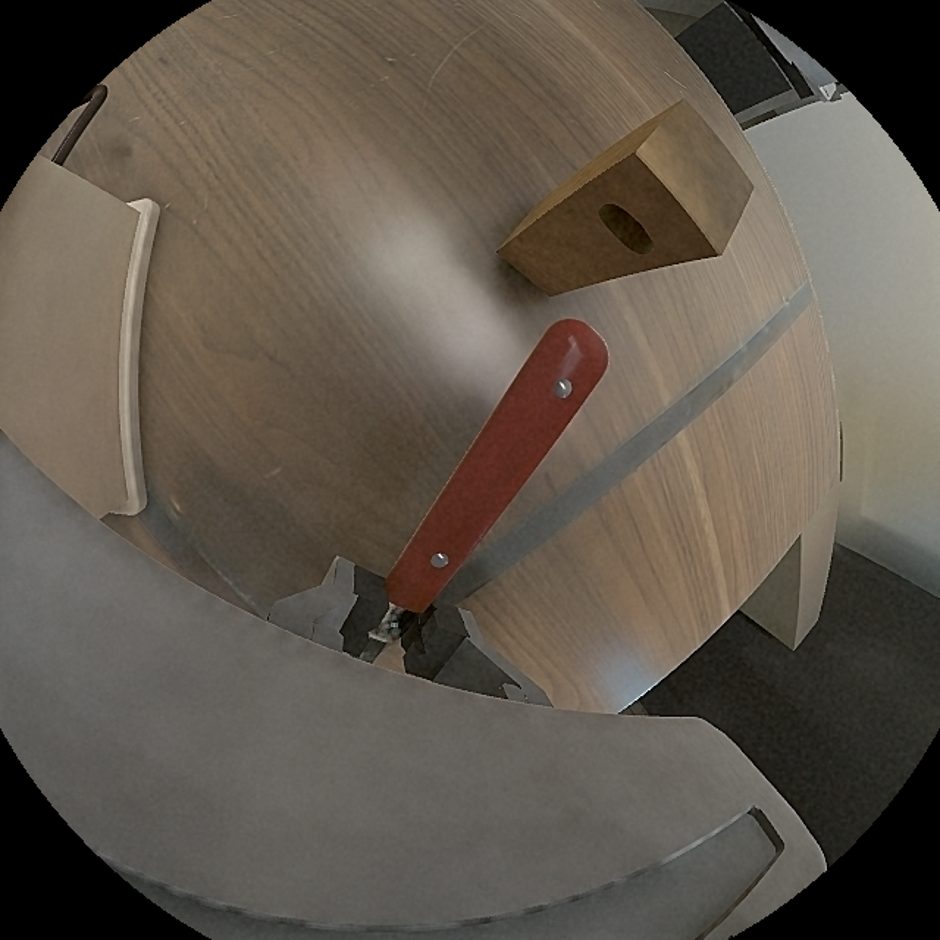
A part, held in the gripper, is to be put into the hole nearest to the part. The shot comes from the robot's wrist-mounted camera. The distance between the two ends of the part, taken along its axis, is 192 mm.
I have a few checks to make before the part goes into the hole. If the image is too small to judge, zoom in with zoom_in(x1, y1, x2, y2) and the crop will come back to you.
zoom_in(430, 150, 940, 660)
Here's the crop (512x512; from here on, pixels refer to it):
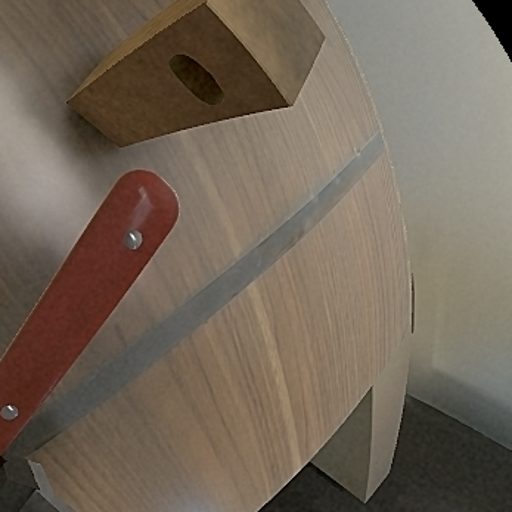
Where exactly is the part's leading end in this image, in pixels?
(161,180)
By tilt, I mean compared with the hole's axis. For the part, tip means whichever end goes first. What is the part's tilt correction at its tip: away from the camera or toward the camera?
The tip needs 4° away from the camera.
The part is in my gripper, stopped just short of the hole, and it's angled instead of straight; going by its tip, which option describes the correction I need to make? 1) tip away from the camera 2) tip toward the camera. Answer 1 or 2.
1
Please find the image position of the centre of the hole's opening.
(197,80)
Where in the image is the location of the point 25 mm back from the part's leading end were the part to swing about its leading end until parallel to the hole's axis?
(103,264)
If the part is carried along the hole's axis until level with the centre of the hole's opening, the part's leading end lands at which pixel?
(221,92)
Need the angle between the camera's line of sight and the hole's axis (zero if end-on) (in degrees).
51
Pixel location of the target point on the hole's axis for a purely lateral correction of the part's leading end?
(135,165)
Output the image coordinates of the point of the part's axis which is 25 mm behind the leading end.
(103,266)
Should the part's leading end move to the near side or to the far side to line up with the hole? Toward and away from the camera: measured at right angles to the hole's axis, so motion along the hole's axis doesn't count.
Far side
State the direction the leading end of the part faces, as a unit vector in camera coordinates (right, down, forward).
[0.56, -0.82, -0.17]
